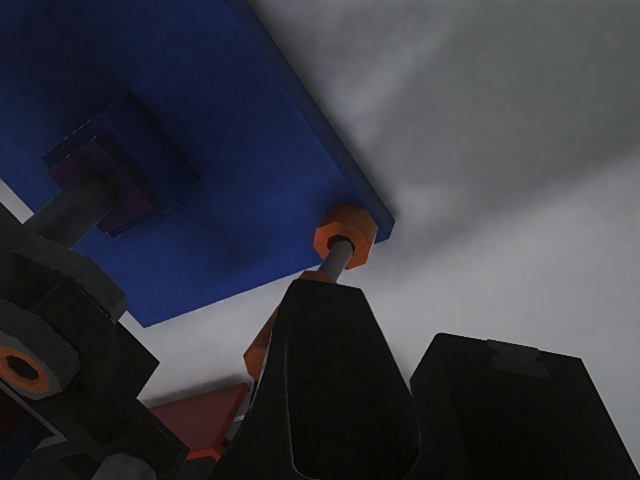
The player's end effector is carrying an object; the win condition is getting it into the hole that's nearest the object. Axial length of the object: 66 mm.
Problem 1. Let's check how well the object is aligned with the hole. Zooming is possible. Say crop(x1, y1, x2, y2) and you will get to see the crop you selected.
crop(280, 180, 410, 310)
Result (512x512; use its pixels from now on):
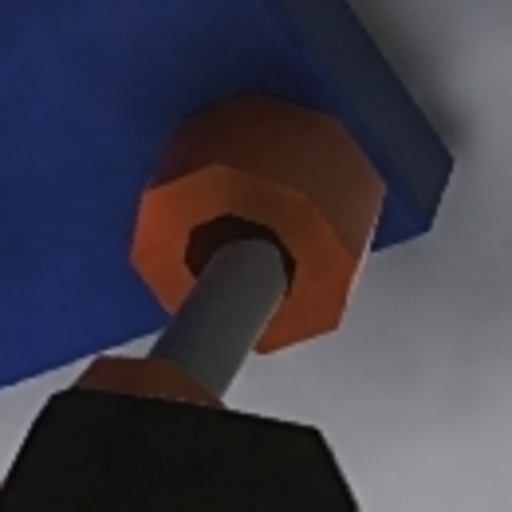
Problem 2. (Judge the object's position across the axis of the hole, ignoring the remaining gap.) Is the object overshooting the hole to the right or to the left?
right
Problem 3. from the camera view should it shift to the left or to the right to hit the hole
to the left
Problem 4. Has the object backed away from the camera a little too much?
No
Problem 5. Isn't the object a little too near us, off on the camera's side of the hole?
Yes
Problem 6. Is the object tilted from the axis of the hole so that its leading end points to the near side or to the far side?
Far side
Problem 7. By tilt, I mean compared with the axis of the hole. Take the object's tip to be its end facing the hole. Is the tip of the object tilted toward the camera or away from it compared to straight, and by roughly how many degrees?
Away from the camera, 6°
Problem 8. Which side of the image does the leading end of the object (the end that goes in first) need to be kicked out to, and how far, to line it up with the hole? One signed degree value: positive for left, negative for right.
5°
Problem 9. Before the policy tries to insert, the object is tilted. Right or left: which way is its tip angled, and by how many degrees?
Right, 5 degrees
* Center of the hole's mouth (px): x=239, y=262
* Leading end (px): x=262, y=254
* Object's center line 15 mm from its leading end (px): x=205, y=343
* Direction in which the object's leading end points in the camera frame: [0.34, -0.48, 0.81]
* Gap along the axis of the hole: 2.8 mm
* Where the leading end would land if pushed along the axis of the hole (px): x=270, y=235
